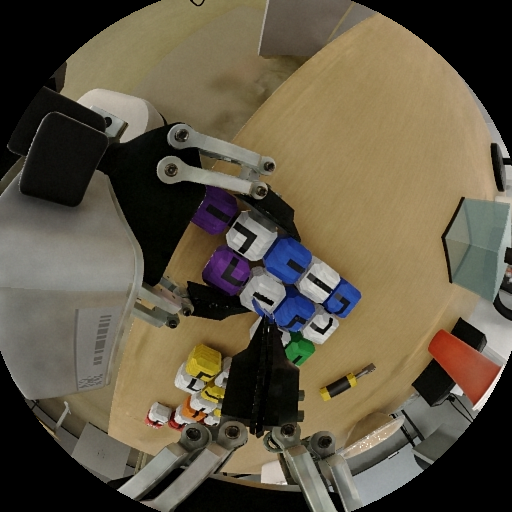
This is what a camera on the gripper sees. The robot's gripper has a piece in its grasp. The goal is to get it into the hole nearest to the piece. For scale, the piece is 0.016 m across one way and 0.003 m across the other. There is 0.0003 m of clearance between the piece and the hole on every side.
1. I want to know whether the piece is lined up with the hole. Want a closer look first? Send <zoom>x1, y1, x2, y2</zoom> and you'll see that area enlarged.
<zoom>210, 270, 310, 370</zoom>
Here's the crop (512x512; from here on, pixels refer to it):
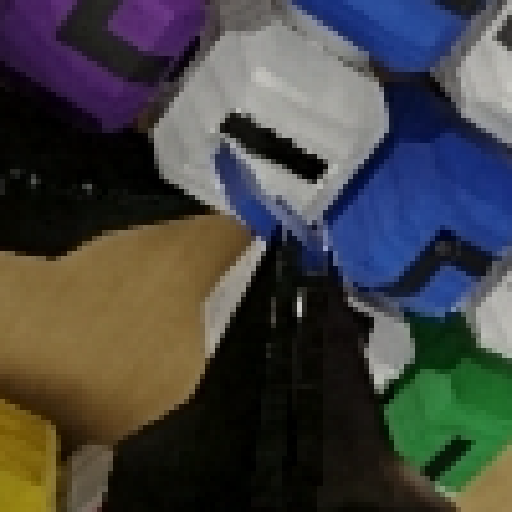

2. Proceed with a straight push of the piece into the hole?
No. Tilt the piece's rear end 6 degrees to the left and 9 degrees away from the viewer, pivoting on its leading end. Twist it 13 degrees anticlockwise, as seen from its rear end. Move the piece 3.9 mm to the right and 2.6 mm toward the viewer. Then guide it straight in.

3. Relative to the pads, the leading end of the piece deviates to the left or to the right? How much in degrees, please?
Left, 15 degrees
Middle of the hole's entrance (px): (275, 149)
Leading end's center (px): (254, 182)
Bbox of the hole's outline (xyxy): [217, 110, 330, 187]
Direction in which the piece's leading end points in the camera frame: [-0.15, -0.08, 0.99]
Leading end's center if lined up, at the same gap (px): (277, 159)
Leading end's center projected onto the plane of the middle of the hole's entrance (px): (252, 172)
